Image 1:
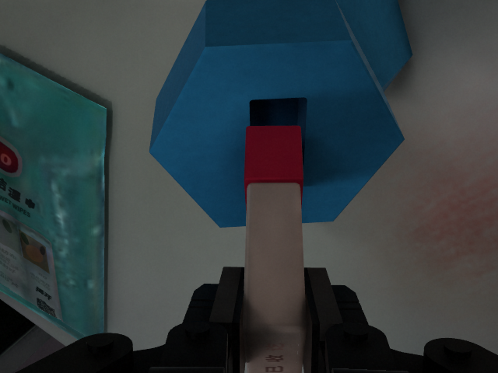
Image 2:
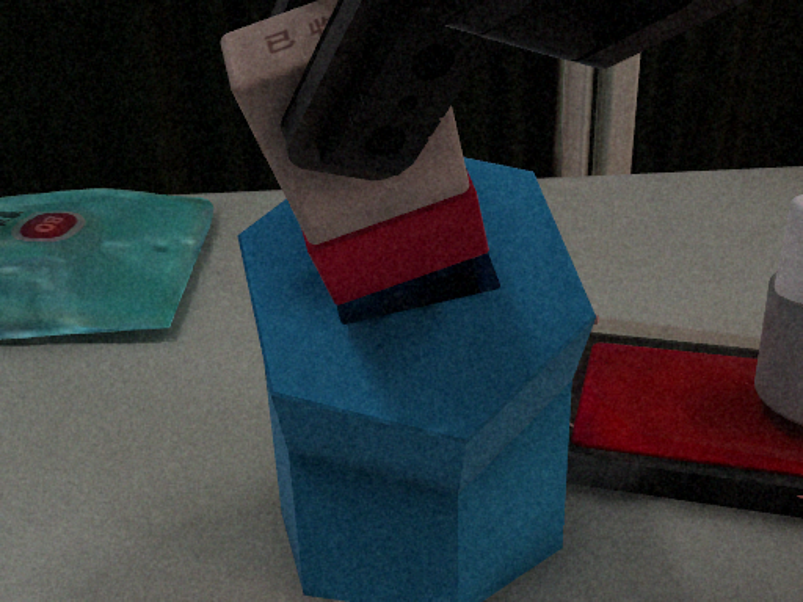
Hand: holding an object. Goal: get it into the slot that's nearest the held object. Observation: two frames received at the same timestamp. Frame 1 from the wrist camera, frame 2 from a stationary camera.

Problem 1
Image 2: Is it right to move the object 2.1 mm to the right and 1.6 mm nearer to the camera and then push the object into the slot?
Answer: Not yet. Tilt the object's tail end 12 degrees to the right, pivoting on its leading end. Then make that move, and push it straight in.
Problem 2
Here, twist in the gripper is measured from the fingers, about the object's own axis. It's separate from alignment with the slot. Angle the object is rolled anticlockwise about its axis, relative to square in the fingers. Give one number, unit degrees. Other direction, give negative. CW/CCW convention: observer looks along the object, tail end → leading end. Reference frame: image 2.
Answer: 1
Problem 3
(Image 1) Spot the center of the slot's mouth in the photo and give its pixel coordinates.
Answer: [277, 146]
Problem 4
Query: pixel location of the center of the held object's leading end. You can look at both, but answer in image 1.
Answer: [273, 163]
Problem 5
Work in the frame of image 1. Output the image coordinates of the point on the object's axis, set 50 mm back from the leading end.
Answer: [274, 305]
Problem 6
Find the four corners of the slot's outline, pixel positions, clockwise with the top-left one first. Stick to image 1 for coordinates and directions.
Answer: [249, 100], [307, 97], [302, 187], [251, 190]
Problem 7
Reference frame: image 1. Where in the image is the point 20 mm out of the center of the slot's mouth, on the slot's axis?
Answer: [283, 186]
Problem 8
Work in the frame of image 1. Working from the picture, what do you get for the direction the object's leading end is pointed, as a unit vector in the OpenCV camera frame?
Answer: [0.02, -0.79, 0.62]
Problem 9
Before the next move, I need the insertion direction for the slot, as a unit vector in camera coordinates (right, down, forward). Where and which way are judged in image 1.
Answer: [-0.05, -0.65, 0.76]
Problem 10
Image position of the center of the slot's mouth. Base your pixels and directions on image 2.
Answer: [411, 273]
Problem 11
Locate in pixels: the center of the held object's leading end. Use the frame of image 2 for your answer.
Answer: [402, 251]
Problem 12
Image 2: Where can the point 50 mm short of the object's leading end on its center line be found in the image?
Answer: [345, 91]
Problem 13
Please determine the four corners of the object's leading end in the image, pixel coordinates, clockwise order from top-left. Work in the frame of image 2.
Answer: [319, 249], [467, 197], [490, 252], [335, 307]
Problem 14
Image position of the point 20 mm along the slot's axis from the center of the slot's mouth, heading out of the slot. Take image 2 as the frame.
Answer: [412, 222]
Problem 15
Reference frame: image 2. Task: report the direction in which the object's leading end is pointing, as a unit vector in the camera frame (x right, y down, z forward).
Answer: [0.21, 0.52, 0.83]
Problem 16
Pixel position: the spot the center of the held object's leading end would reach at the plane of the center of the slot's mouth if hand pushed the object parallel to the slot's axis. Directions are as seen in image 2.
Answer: [402, 267]
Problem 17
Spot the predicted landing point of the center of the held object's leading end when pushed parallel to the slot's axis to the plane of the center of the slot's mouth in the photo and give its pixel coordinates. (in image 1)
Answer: [271, 150]
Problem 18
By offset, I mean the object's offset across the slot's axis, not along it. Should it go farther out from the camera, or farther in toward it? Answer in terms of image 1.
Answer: Farther in toward the camera, 1.3 mm.
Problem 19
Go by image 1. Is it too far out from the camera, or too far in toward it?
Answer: Too far out from the camera, 1.3 mm.
